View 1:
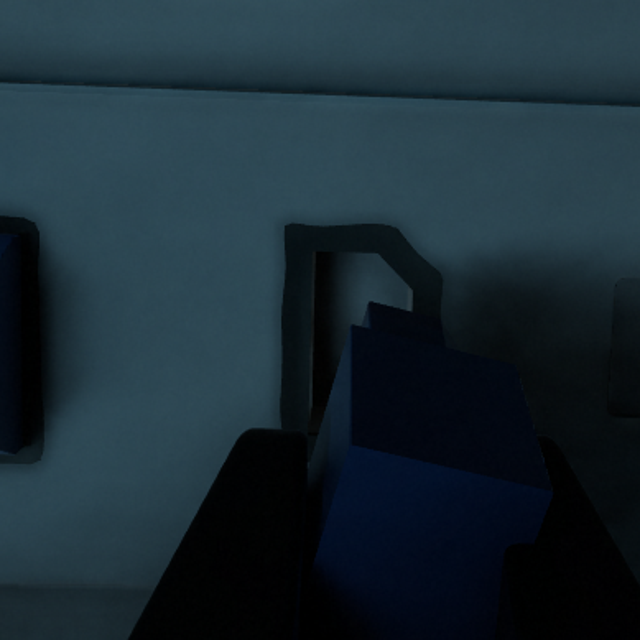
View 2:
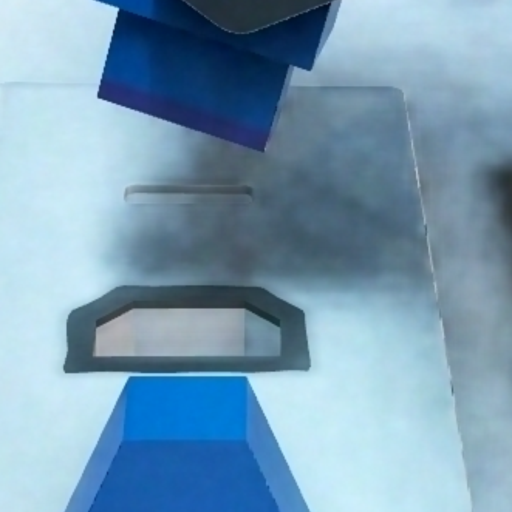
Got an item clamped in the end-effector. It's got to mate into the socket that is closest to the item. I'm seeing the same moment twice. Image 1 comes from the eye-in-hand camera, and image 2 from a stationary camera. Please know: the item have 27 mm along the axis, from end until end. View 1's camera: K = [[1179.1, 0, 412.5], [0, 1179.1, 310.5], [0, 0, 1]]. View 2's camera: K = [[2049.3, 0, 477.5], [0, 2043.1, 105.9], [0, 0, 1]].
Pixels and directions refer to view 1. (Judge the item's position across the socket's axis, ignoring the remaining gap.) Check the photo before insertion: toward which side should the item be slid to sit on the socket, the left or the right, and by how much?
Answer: The left, 2 mm
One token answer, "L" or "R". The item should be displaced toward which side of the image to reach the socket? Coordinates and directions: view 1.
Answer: L
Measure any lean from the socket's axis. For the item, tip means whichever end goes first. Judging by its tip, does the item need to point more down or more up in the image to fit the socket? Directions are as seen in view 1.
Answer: down
